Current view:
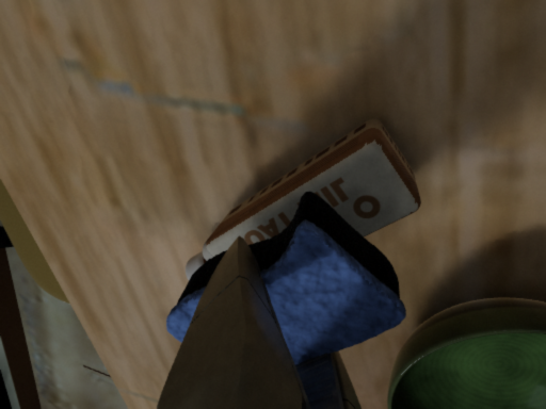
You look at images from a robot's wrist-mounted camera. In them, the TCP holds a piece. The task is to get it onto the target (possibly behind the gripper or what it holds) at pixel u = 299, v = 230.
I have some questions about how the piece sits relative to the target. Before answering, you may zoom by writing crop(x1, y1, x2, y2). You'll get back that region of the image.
crop(180, 69, 520, 409)
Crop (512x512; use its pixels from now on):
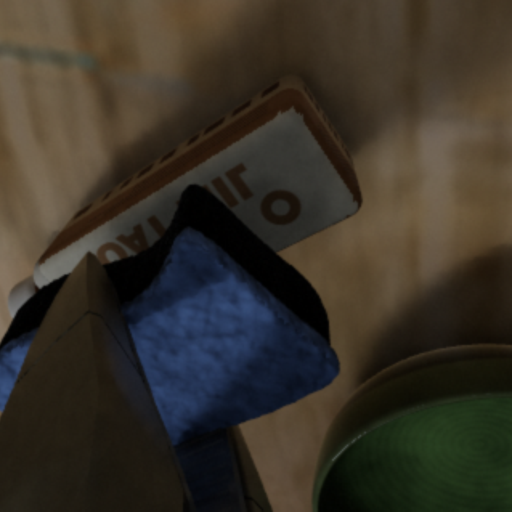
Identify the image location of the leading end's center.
(157, 304)
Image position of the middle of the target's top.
(179, 243)
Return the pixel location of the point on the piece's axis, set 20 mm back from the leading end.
(151, 336)
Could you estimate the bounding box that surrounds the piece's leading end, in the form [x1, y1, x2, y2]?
[20, 186, 314, 406]
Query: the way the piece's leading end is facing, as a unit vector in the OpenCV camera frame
[0.14, -0.44, 0.89]
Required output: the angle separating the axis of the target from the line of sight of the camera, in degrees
32.3 degrees
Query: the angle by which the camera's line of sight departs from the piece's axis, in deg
37.6 degrees
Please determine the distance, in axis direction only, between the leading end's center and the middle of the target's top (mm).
34 mm
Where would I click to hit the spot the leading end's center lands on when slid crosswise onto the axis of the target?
(163, 285)
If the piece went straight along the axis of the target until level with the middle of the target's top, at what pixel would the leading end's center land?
(173, 260)
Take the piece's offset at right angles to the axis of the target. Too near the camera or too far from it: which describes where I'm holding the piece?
Too far from it.
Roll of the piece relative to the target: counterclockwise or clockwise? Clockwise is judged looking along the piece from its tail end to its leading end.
counterclockwise
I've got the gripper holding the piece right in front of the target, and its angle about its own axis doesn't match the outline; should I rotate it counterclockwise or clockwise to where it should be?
Rotate it 7.1° clockwise.
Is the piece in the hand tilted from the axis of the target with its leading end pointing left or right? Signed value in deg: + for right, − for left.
-6.4
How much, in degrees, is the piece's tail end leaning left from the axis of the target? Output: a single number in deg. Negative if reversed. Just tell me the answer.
-6.4
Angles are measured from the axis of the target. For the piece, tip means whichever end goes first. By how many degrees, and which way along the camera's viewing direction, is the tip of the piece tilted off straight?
2.0° away from the camera
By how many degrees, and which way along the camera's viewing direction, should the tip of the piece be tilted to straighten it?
2.0° toward the camera
